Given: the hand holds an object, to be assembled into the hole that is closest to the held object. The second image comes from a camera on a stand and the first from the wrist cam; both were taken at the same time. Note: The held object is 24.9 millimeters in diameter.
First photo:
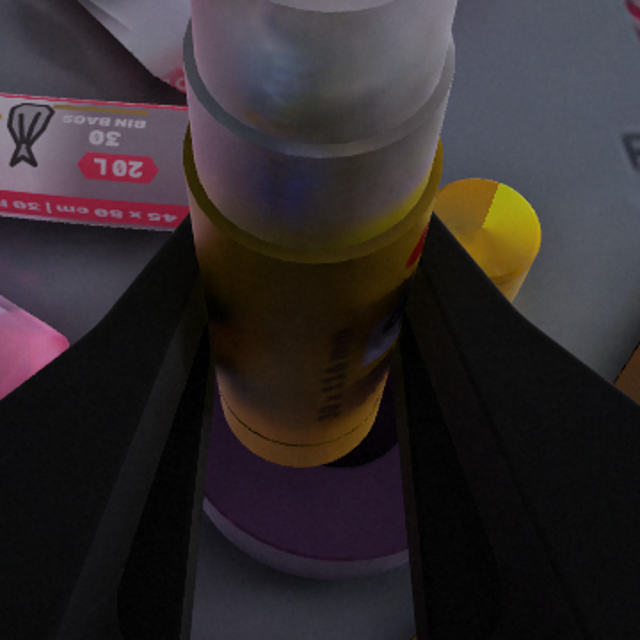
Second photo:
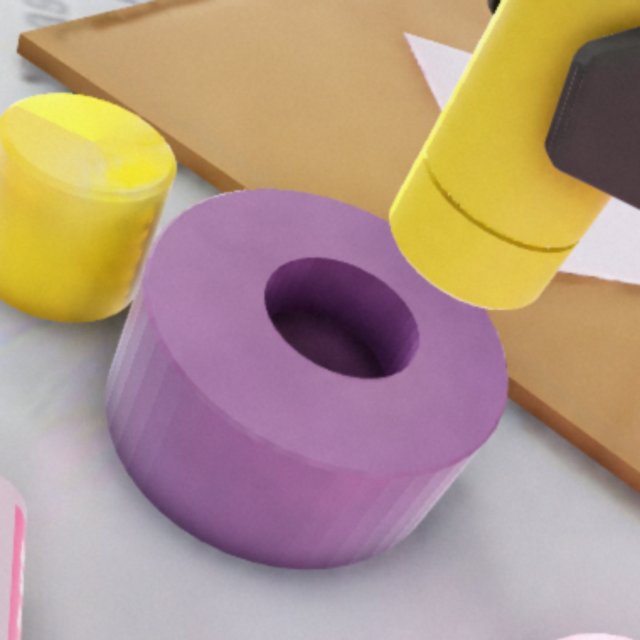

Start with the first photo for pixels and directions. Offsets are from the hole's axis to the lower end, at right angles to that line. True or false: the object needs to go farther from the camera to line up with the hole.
True

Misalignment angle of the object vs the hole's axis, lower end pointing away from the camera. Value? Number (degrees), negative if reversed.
-1
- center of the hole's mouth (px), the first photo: (340, 400)
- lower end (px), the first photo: (300, 394)
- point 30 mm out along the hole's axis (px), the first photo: (353, 339)
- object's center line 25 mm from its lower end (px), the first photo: (303, 331)
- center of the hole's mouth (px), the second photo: (345, 315)
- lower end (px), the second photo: (466, 250)
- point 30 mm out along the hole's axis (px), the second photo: (423, 175)
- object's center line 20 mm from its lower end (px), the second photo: (534, 142)
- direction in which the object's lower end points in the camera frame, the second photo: [-0.48, 0.64, 0.60]
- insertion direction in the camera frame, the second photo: [-0.49, 0.65, 0.59]
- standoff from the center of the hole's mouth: 24.7 mm
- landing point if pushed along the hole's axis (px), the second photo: (397, 357)
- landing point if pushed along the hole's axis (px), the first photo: (296, 437)

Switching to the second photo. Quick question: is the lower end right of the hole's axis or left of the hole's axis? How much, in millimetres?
10.8 mm right

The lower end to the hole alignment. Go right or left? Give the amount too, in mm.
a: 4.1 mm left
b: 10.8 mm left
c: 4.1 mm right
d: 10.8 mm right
b
